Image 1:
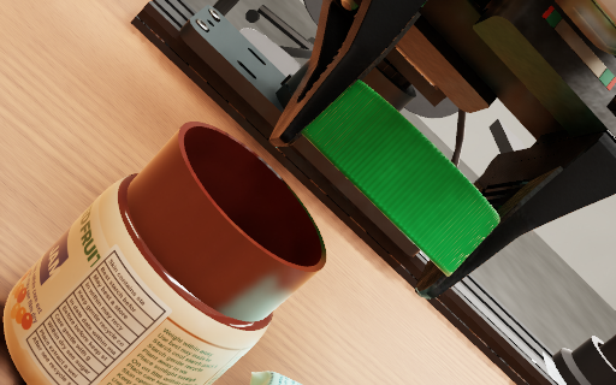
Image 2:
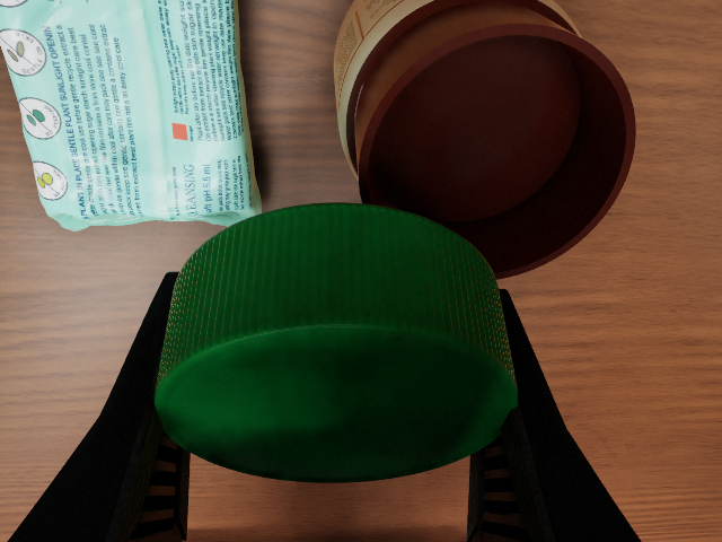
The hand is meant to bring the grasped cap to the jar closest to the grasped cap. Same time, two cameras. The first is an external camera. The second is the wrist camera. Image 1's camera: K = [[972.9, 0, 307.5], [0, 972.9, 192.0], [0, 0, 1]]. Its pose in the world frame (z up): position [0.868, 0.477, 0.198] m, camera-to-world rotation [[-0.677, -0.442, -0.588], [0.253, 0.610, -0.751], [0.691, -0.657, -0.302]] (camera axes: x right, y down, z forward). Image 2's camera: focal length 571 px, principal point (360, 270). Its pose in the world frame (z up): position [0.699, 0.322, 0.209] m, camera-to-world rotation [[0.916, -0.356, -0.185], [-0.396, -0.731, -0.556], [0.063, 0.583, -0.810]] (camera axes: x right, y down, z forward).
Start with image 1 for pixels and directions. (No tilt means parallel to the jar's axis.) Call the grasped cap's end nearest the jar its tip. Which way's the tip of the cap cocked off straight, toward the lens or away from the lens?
Toward
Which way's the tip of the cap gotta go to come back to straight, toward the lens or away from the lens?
Away
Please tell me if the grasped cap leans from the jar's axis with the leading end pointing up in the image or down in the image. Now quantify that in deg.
2.2° down
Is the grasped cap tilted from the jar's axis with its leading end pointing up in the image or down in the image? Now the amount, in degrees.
2.2° down
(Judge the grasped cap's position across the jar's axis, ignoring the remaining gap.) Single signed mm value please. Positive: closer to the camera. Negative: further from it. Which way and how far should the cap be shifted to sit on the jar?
33.7
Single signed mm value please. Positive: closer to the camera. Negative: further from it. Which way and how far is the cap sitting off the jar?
-33.7
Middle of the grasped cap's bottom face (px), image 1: (372, 202)
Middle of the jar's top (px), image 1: (255, 194)
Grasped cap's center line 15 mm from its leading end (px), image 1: (405, 169)
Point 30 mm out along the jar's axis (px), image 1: (326, 125)
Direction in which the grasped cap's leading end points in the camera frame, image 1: [-0.70, 0.71, 0.04]
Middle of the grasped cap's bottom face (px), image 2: (337, 315)
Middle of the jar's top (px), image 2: (496, 170)
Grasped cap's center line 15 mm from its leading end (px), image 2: (338, 378)
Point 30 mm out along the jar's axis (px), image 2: (541, 249)
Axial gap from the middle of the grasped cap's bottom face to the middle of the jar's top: 15.0 mm
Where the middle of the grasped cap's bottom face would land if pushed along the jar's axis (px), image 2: (336, 274)
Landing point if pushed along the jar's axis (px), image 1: (339, 232)
